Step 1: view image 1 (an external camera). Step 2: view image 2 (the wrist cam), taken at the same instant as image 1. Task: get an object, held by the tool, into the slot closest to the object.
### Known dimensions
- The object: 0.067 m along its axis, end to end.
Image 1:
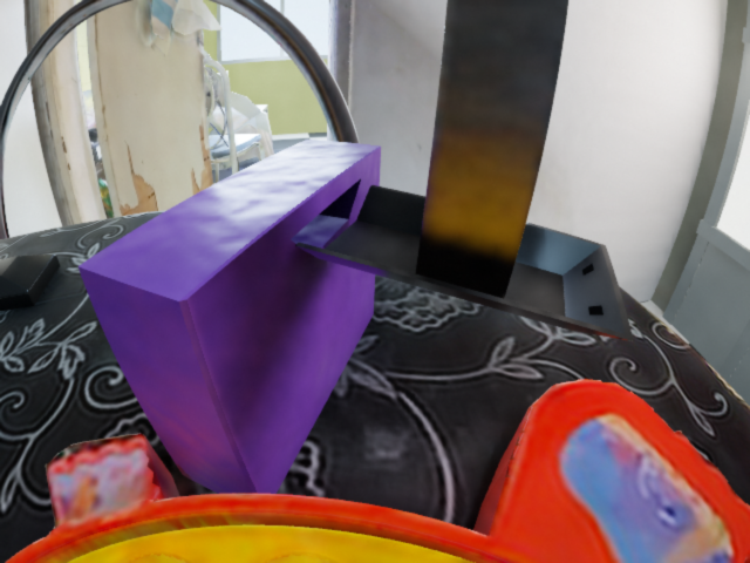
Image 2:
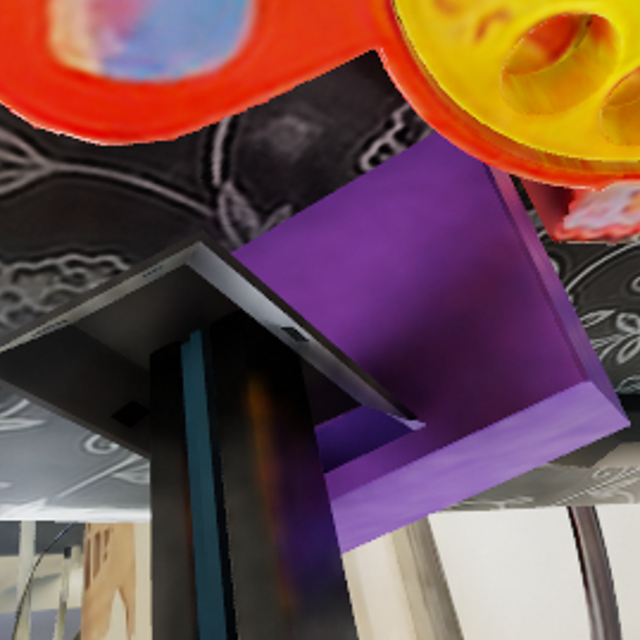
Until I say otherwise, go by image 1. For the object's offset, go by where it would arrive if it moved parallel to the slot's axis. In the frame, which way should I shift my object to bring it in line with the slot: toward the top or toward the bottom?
top

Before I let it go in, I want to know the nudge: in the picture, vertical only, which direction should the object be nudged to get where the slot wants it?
Up

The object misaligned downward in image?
Yes

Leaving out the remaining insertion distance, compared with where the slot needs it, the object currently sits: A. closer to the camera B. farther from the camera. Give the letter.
B

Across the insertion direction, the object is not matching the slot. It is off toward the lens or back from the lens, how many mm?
Back from the lens, 1.3 mm.

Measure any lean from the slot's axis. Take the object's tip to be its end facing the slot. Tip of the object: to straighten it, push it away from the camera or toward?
Toward

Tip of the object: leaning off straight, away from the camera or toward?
Away

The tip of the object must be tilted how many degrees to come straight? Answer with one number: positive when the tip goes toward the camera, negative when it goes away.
+3°

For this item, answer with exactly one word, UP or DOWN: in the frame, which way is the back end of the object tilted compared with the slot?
DOWN
